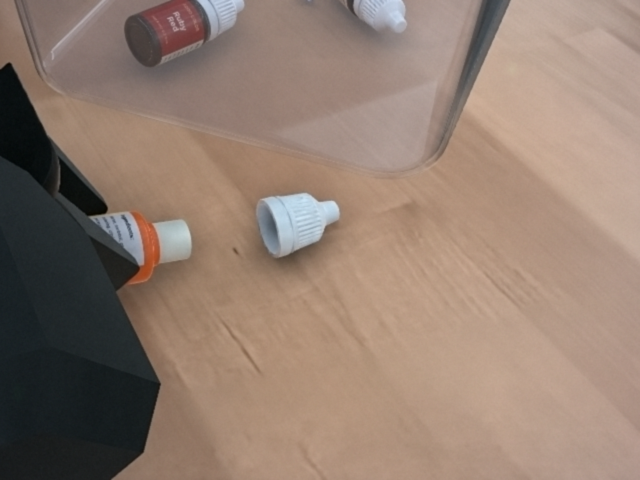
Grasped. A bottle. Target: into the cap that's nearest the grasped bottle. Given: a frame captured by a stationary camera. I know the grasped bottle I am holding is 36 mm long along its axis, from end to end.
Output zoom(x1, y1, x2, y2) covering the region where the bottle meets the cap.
zoom(90, 130, 300, 340)
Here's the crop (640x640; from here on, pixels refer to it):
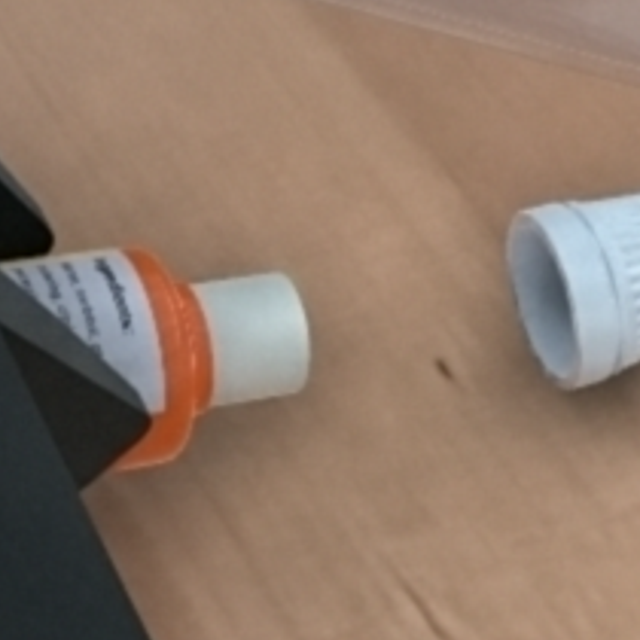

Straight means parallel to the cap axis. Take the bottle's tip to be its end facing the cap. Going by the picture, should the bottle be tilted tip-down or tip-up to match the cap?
tip-up

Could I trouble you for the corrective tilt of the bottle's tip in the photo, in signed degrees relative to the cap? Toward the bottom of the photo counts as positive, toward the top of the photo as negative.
-5.9°

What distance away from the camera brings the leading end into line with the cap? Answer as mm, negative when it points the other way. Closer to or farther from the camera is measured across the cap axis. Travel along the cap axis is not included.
1.1

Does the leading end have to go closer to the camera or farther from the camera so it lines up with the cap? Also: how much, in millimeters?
1.1 mm farther

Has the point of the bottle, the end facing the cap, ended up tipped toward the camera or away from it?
Away from it
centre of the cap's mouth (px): [542, 301]
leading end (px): [285, 332]
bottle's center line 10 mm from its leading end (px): [176, 349]
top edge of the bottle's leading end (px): [274, 272]
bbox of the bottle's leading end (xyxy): [262, 272, 309, 392]
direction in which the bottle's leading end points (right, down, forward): [0.85, -0.15, 0.51]
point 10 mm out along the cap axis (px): [442, 329]
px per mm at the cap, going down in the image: 10.8
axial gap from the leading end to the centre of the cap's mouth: 24.2 mm
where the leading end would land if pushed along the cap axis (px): [536, 264]
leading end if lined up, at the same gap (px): [293, 370]
